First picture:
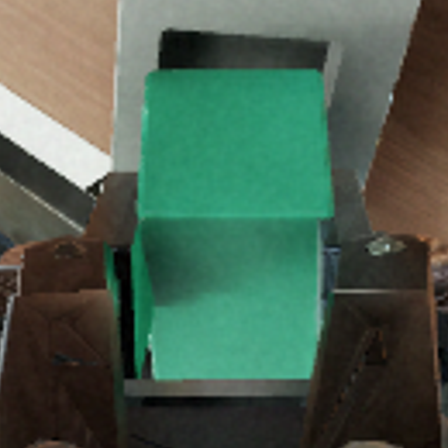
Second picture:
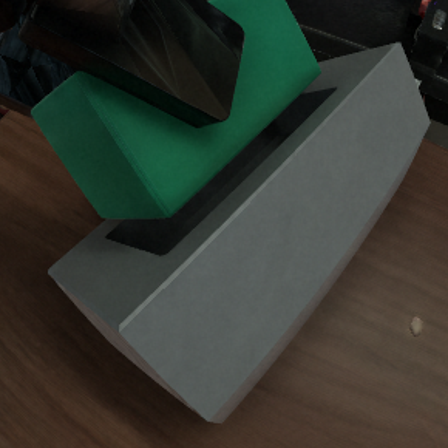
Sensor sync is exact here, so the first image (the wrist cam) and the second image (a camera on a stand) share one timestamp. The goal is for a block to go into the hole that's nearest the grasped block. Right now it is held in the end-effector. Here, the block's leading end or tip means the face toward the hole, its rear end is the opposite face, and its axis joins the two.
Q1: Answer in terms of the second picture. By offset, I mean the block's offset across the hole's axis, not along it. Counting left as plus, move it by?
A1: 1.2 mm
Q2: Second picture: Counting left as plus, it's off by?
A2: -1.2 mm
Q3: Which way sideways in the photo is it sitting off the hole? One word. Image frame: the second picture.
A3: right
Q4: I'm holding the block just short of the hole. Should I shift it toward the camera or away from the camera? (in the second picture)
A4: I should shift it toward the camera.
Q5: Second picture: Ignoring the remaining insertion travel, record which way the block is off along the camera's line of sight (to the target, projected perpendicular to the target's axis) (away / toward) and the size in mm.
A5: Away, 1.3 mm
